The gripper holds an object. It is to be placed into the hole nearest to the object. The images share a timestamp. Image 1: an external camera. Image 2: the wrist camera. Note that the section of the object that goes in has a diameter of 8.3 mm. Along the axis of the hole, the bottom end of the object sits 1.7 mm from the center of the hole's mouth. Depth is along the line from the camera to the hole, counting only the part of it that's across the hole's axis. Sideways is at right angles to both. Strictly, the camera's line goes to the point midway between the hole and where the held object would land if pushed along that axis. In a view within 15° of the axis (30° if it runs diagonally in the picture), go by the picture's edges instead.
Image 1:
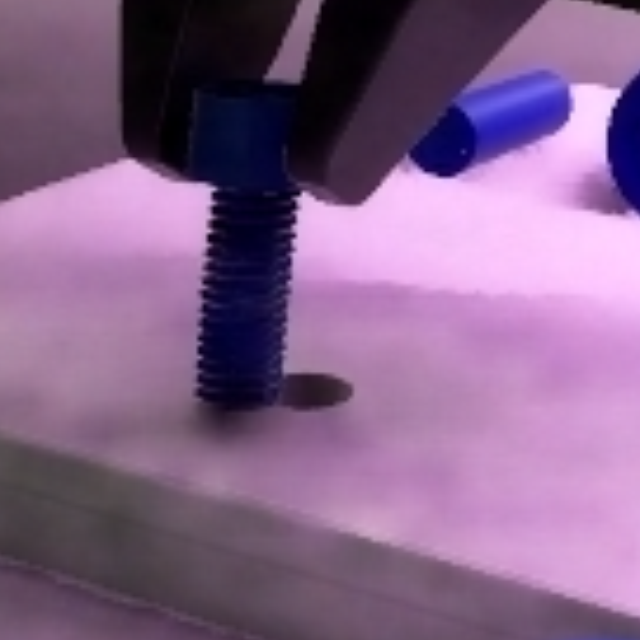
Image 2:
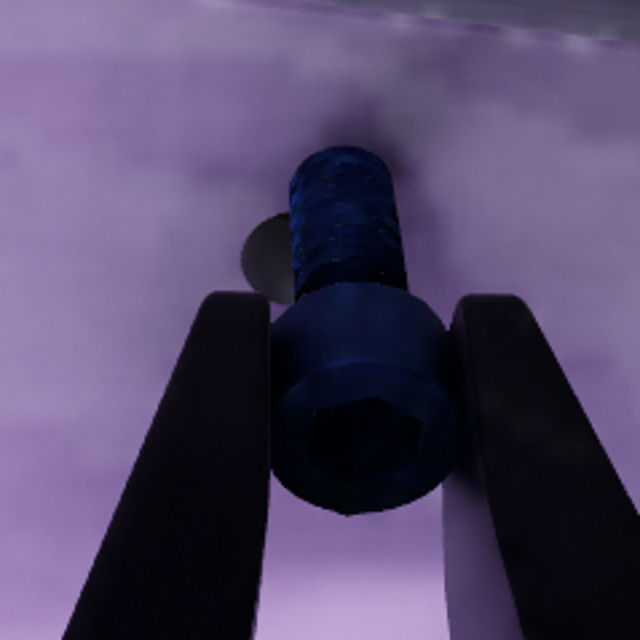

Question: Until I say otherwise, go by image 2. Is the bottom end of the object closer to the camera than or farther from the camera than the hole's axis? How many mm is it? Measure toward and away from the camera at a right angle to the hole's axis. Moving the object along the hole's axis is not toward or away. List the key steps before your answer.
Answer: Image 2: leading end at [340, 185], hole at [297, 259]
Image 1: leading end at [238, 397], hole at [306, 389]
Let g be the gap along the axis, d the offset away from image 2's camera, and s the offset to the right in image 2
s ≈ 4.0 mm
In image 2 it looks -5.7 mm out along the axis: 0.53 g + 0.84 d - 0.03 s = -5.7
In image 1 it looks -0.7 mm out along the axis: 0.92 g + 0.36 d + 0.13 s = -0.7
Solving: g = 1.7 mm, d = -7.7 mm
=> Closer, 7.7 mm
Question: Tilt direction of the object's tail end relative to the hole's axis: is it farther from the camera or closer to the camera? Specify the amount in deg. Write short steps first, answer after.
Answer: If it were straight, the object would be seen about 29° from end-on
It's seen about 34° from end-on
Its tail end leans 34 - 29 = 5° farther from the camera, so its leading end points closer to the camera
=> Farther, 5 deg
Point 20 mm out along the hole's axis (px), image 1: [319, 188]
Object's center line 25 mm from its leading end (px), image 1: [264, 126]
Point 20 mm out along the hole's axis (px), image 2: [305, 414]
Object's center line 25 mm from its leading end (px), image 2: [358, 402]
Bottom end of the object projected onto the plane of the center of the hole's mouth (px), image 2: [339, 175]
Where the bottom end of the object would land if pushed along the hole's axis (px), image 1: [238, 413]
